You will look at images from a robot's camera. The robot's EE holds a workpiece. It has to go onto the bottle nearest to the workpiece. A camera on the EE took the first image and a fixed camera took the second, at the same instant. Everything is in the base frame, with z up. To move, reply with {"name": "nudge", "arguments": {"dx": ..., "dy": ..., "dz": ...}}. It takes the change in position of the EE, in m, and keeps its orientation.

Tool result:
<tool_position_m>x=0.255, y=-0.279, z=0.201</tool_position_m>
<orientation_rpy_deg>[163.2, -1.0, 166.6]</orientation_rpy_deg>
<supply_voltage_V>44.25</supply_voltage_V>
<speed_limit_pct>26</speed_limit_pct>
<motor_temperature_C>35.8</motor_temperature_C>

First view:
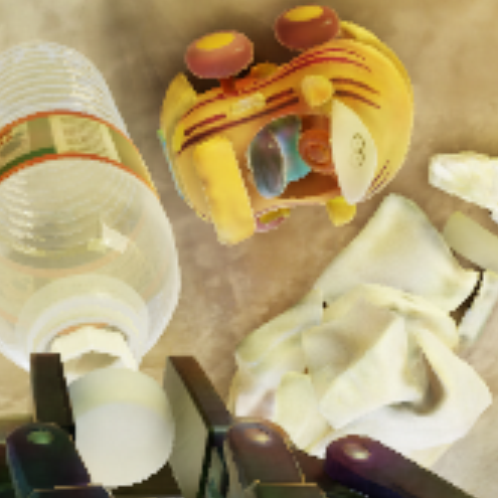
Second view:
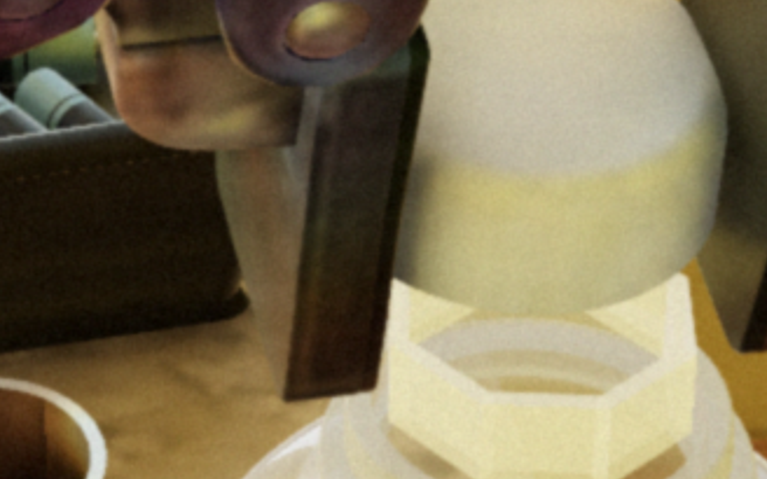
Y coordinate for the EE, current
-0.279 m

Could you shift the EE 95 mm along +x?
{"name": "nudge", "arguments": {"dx": 0.095, "dy": 0.000, "dz": 0.000}}

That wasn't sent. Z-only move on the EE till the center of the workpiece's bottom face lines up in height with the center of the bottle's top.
{"name": "nudge", "arguments": {"dx": 0.000, "dy": 0.000, "dz": -0.013}}
